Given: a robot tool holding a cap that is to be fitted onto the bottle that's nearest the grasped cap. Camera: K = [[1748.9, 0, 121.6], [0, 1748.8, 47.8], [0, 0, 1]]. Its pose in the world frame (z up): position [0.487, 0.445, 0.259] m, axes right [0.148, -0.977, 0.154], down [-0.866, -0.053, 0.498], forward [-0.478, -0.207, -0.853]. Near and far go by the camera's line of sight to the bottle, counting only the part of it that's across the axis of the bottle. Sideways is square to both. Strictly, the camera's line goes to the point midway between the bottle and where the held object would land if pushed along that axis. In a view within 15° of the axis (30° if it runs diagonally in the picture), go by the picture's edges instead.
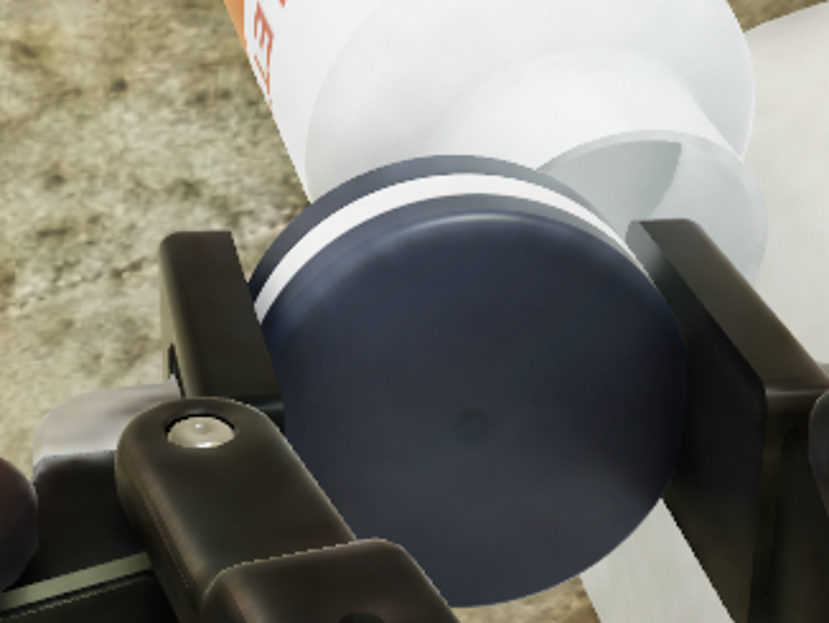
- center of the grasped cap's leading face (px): (439, 345)
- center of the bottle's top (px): (615, 264)
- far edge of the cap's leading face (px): (530, 500)
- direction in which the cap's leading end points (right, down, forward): [-0.03, -0.31, 0.95]
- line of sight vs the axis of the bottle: 44.3°
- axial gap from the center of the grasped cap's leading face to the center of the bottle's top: 5.5 mm
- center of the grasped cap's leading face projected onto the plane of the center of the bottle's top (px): (421, 310)
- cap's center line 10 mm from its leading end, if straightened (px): (473, 416)
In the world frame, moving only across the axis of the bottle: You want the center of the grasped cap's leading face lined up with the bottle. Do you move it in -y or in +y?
-y
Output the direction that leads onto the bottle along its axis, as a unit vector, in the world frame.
[0.00, 0.00, -1.00]
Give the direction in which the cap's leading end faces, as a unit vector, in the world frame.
[-0.19, -0.15, -0.97]
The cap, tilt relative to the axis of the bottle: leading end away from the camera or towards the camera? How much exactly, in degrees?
14.1° away
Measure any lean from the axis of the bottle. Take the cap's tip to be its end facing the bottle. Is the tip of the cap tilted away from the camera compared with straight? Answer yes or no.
yes
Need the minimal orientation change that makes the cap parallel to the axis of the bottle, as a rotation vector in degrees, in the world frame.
[9, -11, 0]
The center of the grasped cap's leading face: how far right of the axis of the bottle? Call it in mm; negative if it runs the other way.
-18.7
